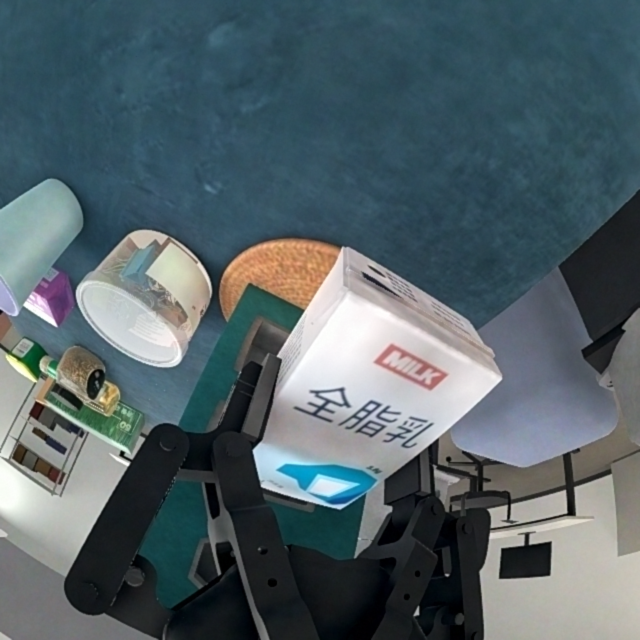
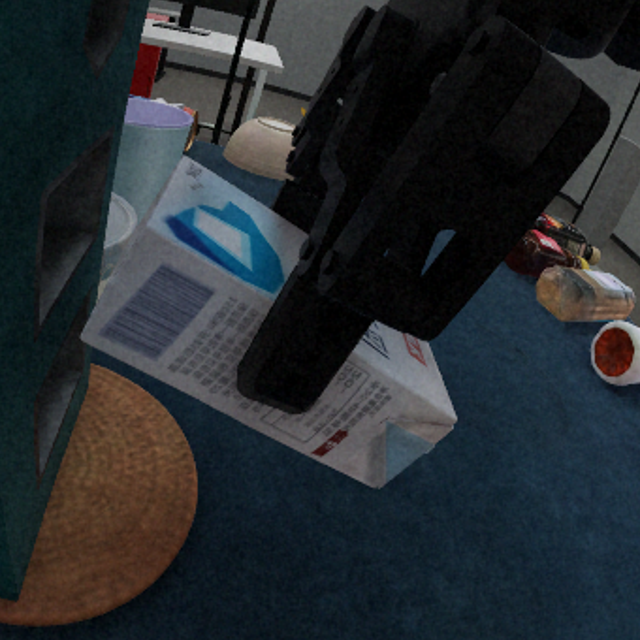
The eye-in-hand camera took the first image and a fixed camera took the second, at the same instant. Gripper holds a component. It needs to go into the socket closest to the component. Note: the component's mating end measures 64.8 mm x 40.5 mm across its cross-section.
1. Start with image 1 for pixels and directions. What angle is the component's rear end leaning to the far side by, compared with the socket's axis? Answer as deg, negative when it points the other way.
14
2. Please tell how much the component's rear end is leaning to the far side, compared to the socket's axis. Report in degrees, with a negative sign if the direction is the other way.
14
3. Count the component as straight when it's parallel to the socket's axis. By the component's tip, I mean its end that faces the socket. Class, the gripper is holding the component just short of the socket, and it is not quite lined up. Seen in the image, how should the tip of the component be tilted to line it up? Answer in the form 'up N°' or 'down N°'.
up 14°
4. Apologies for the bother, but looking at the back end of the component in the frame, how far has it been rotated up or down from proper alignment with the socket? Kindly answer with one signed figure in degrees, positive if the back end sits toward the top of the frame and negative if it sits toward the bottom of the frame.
+14°
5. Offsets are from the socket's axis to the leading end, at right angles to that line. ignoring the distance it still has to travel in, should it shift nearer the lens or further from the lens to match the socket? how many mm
nearer the lens, 4 mm
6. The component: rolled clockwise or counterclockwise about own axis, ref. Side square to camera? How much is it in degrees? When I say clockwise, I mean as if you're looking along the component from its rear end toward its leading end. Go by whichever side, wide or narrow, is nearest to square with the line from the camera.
29 degrees counterclockwise
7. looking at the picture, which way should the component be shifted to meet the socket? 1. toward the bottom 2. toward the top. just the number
2
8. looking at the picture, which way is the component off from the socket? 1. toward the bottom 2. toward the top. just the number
1
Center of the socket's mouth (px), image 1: (265, 458)
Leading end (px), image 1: (289, 462)
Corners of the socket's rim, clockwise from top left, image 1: (224, 406), (322, 445), (307, 507), (200, 469)
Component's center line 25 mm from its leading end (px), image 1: (312, 439)
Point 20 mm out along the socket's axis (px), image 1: (276, 452)
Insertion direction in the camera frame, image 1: [-0.44, 0.52, 0.73]
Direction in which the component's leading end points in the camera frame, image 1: [-0.49, 0.74, 0.47]
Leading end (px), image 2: (134, 234)
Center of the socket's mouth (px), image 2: (76, 219)
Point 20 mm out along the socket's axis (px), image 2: (136, 231)
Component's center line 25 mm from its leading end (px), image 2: (204, 275)
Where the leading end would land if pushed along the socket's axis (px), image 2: (69, 221)
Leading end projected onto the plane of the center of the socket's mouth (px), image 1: (277, 467)
